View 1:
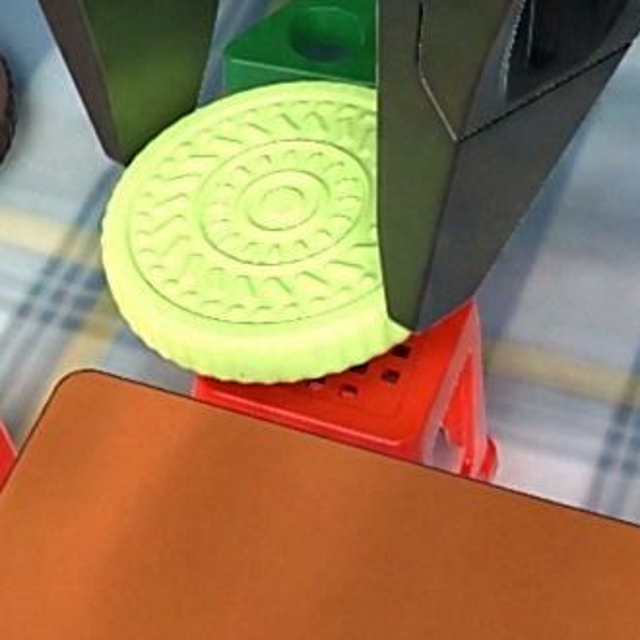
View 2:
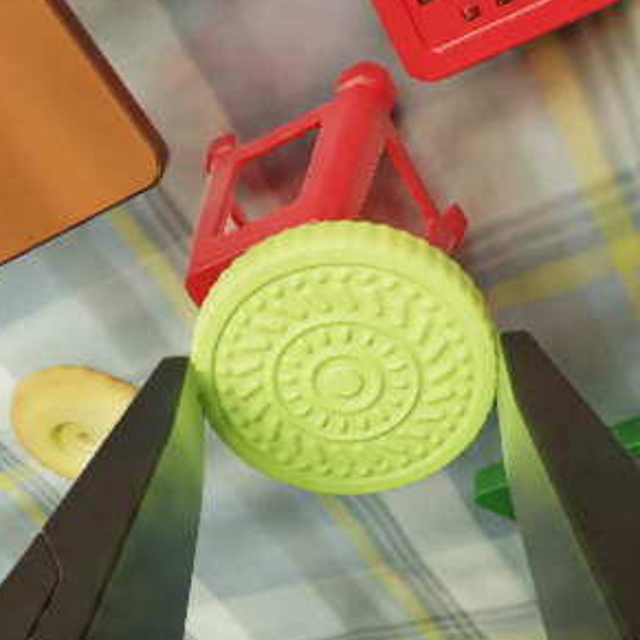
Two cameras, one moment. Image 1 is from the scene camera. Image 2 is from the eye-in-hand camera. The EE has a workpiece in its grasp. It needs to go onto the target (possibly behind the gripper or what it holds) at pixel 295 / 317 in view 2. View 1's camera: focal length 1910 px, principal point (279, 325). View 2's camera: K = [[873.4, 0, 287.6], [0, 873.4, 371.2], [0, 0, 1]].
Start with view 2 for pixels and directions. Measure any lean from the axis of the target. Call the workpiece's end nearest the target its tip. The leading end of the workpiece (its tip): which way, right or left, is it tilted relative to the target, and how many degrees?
Left, 7.0°
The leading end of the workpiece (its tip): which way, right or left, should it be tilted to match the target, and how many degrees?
Right, 7.0°
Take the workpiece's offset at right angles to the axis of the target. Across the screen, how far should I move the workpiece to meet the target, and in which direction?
8.8 mm to the left
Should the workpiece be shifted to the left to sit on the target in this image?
Yes
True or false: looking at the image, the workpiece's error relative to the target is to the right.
True
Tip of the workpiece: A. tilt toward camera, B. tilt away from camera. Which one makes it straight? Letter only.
A
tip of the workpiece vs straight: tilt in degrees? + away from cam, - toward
+7.5°
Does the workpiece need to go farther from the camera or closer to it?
Farther from the camera, by 1.9 mm.
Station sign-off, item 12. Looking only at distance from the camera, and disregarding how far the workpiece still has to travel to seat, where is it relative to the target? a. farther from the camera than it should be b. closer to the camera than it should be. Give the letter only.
b
